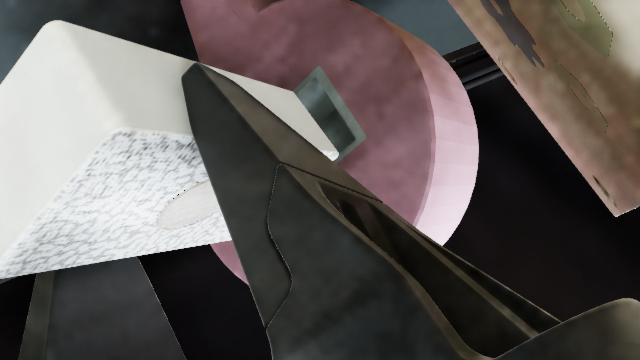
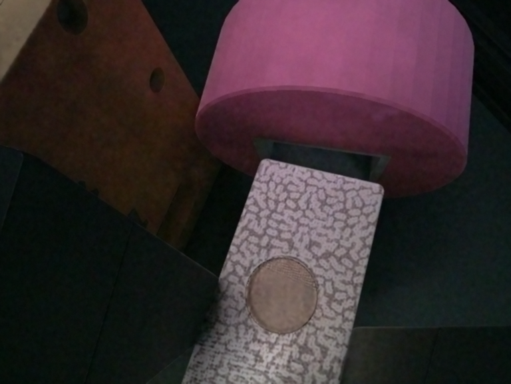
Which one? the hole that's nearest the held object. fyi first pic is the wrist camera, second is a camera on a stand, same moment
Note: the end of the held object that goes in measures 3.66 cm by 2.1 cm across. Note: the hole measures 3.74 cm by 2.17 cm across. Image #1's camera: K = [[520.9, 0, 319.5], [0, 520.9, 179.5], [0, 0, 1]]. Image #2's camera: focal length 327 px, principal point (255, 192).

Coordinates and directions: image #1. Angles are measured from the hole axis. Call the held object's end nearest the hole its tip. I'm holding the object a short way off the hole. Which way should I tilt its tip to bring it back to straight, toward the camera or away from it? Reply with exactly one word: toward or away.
toward
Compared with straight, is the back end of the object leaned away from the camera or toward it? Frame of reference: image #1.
Toward the camera
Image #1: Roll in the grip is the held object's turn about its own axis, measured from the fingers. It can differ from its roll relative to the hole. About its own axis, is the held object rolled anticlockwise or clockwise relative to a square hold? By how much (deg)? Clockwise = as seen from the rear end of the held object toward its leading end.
1° anticlockwise
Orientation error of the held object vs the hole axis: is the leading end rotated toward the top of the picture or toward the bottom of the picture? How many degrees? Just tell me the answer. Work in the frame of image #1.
1° down
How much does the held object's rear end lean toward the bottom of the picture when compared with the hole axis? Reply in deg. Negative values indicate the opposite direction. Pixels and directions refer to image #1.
-1
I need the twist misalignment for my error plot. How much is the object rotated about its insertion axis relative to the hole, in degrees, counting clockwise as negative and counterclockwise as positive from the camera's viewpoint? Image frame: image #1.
3°
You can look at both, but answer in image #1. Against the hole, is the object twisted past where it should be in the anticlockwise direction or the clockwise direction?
anticlockwise
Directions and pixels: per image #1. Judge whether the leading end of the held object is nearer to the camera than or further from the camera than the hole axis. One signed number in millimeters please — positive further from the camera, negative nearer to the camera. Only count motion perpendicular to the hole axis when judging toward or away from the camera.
-1.0
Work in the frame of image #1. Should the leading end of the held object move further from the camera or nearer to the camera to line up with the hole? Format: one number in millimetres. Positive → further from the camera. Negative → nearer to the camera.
1.0
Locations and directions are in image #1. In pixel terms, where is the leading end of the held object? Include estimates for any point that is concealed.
(270, 166)
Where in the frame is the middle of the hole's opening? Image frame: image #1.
(289, 149)
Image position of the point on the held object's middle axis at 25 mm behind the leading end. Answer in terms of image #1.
(210, 164)
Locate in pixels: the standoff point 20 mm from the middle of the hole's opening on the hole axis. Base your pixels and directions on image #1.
(240, 144)
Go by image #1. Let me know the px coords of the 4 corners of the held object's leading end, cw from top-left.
(207, 177), (296, 91), (342, 154), (245, 238)
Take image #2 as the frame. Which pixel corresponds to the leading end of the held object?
(321, 183)
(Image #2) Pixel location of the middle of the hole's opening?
(317, 161)
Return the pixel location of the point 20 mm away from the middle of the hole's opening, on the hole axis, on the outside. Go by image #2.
(307, 218)
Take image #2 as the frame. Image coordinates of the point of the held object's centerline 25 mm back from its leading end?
(298, 259)
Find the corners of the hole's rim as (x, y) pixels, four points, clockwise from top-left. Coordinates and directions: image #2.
(260, 140), (381, 157), (368, 179), (268, 164)
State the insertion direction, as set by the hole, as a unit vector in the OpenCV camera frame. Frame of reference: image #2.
[0.22, -0.95, 0.24]
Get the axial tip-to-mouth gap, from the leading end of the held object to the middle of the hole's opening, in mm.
9.0
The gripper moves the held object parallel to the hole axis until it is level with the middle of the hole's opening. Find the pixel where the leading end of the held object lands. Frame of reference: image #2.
(325, 157)
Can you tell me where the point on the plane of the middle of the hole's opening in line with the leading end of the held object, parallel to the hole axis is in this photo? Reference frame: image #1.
(290, 167)
